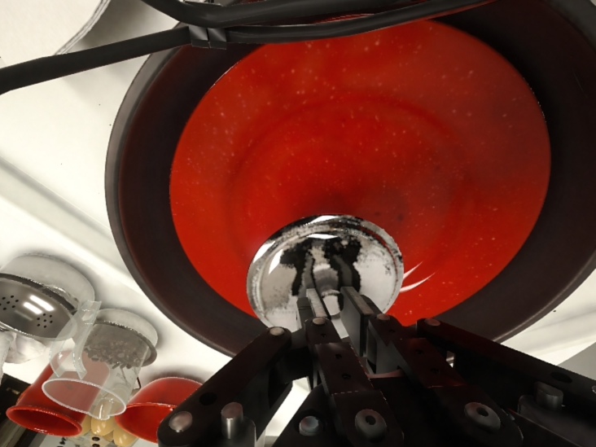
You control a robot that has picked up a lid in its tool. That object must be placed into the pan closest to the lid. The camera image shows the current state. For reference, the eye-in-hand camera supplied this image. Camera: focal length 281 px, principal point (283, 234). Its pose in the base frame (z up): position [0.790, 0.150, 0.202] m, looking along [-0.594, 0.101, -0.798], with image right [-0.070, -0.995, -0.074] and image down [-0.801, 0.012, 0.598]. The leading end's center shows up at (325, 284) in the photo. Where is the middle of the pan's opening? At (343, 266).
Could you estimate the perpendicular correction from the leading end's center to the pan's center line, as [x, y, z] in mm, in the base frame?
[-2.3, -12.9, 0.0]
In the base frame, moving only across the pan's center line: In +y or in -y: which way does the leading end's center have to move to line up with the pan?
-y
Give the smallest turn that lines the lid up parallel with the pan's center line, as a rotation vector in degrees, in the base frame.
[-8, -8, 0]
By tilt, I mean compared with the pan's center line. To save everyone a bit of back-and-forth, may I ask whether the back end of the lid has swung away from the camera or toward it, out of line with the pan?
Toward
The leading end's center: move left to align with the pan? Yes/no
No
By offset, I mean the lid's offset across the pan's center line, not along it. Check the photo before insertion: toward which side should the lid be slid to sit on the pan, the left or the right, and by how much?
The right, 13 mm
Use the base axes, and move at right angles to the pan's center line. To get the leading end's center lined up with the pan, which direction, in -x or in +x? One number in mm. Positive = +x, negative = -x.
-2
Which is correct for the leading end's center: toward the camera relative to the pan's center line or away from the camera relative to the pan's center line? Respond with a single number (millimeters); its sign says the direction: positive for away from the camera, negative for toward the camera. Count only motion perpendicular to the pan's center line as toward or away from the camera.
-4
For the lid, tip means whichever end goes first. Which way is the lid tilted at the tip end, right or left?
Left
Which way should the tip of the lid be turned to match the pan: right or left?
Right
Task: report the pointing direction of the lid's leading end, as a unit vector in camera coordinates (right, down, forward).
[-0.06, -0.47, 0.88]
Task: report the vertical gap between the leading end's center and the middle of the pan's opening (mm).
19 mm
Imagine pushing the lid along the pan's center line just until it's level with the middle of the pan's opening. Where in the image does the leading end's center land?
(323, 264)
